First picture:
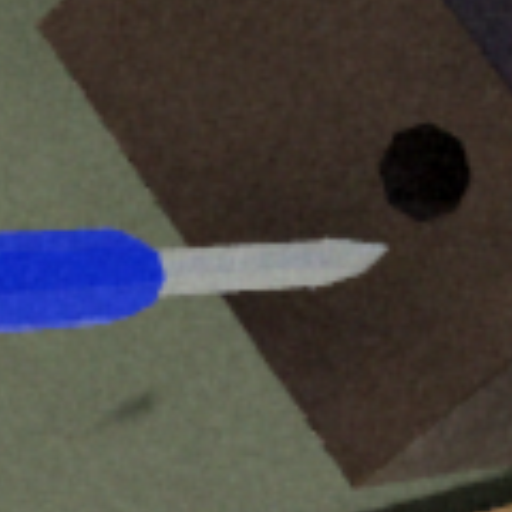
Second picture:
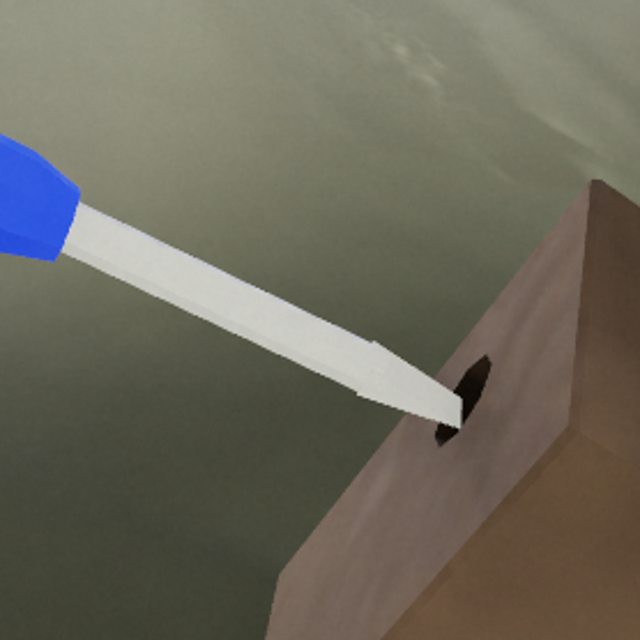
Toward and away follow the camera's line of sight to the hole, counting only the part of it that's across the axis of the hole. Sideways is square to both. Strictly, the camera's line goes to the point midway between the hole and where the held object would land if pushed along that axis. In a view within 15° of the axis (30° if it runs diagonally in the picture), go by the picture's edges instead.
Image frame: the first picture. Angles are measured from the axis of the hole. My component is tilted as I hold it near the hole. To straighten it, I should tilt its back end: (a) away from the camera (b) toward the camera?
b

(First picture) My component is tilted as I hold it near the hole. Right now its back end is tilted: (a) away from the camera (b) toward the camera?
a

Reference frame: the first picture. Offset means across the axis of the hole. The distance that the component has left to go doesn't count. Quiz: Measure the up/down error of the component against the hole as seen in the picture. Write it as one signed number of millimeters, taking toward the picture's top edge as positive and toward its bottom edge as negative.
-6 mm

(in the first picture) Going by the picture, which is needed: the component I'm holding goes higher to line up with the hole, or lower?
higher

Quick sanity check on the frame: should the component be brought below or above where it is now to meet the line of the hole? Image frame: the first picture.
Above

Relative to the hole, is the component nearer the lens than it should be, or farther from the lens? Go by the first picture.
Farther
